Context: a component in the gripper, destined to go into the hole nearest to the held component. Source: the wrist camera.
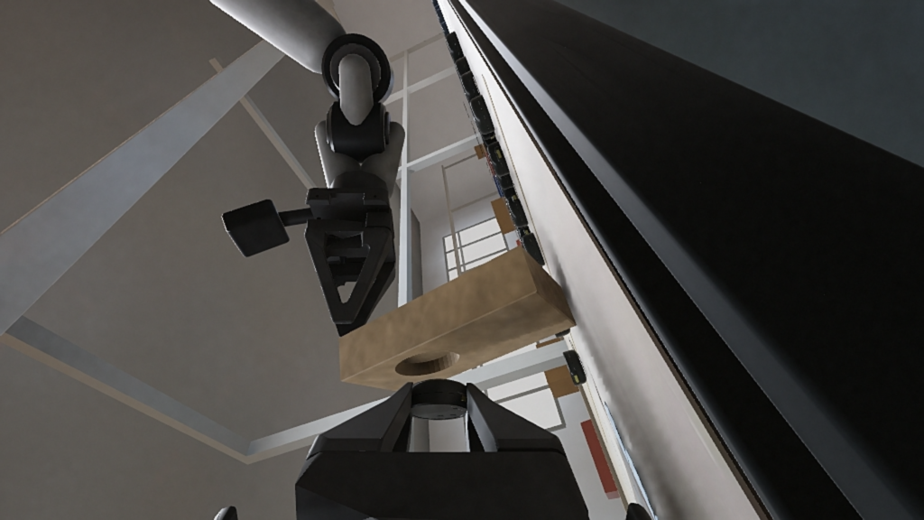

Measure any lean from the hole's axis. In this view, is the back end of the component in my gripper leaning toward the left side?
Yes

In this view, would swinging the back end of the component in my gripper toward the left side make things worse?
Yes

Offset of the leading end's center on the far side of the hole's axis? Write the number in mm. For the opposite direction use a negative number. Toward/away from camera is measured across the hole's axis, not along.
-20

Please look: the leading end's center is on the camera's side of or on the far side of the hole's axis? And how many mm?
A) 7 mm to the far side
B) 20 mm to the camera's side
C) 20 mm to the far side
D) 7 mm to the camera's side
B
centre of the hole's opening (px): (427, 363)
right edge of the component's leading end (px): (465, 384)
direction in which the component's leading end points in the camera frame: [-0.02, -0.82, 0.57]
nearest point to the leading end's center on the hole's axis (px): (433, 397)
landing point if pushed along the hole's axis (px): (432, 348)
